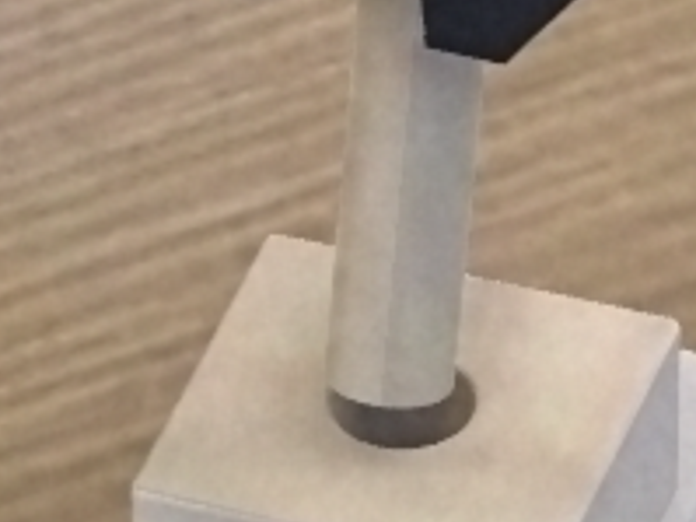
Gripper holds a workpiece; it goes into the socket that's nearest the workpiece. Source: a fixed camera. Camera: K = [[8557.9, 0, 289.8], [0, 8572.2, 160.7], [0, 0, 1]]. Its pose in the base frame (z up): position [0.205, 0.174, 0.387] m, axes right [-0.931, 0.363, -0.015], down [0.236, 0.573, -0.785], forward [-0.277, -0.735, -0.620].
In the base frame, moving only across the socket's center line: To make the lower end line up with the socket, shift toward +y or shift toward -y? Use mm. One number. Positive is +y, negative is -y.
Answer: -1

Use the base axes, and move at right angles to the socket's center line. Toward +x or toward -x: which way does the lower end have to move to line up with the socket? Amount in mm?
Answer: 1 mm -x

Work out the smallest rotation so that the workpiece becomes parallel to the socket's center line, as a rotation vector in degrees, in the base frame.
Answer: [-11, 10, 0]

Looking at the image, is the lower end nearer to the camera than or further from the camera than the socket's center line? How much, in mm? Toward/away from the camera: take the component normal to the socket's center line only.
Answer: 1 mm nearer

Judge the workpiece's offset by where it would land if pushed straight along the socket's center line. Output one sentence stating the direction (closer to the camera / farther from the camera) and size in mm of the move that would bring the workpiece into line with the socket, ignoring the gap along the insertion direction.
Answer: Move it 1 mm farther from the camera.

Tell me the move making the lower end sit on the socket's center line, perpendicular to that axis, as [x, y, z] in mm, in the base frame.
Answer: [-1.3, -0.9, 0.0]

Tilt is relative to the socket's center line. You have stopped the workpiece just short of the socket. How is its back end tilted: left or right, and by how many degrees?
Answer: Right, 5°

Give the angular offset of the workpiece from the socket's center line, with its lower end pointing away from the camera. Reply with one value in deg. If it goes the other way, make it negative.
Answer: -14

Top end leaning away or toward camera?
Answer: away
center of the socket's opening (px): (402, 399)
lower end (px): (389, 379)
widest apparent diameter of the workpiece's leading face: 130 px
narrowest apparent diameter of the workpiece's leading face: 56 px
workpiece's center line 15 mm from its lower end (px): (408, 176)
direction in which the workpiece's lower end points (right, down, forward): [-0.08, 0.91, 0.41]
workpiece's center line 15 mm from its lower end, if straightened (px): (387, 204)
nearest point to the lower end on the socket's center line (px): (402, 366)
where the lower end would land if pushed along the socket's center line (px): (389, 412)
